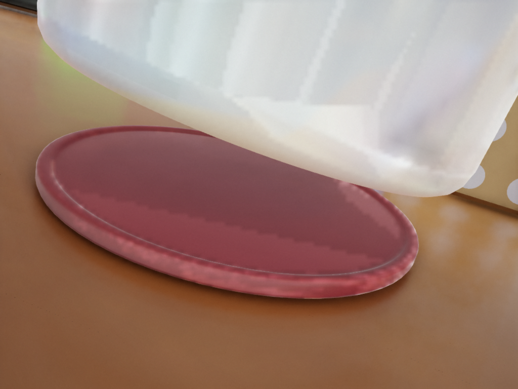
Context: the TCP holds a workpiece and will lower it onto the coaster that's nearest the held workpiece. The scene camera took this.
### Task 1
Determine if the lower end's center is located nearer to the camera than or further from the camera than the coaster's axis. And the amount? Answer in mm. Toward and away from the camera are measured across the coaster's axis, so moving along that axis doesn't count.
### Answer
nearer, 6.8 mm
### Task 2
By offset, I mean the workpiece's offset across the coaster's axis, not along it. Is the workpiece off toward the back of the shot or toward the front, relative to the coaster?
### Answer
Toward the front
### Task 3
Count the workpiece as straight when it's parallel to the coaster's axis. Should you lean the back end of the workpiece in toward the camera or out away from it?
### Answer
toward
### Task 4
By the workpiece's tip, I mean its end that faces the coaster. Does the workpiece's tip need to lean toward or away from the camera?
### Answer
It needs to lean away from the camera.
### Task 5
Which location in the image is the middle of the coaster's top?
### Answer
[238, 179]
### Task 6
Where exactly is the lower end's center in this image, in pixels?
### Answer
[256, 111]
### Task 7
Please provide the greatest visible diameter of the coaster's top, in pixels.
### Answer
392 px
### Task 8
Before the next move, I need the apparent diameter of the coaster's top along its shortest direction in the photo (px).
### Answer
133 px
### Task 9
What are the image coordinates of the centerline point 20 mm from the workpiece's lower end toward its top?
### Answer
[290, 20]
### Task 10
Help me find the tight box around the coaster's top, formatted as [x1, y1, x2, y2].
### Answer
[37, 124, 416, 282]
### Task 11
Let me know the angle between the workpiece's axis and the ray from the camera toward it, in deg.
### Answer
83°
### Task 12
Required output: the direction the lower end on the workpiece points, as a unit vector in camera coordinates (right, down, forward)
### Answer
[-0.35, 0.89, 0.30]
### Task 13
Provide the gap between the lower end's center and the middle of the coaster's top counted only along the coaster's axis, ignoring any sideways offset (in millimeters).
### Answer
18.3 mm
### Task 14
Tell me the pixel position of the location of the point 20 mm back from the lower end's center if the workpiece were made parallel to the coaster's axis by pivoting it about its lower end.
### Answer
[279, 16]
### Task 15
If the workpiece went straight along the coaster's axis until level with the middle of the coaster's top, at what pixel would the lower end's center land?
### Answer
[238, 188]
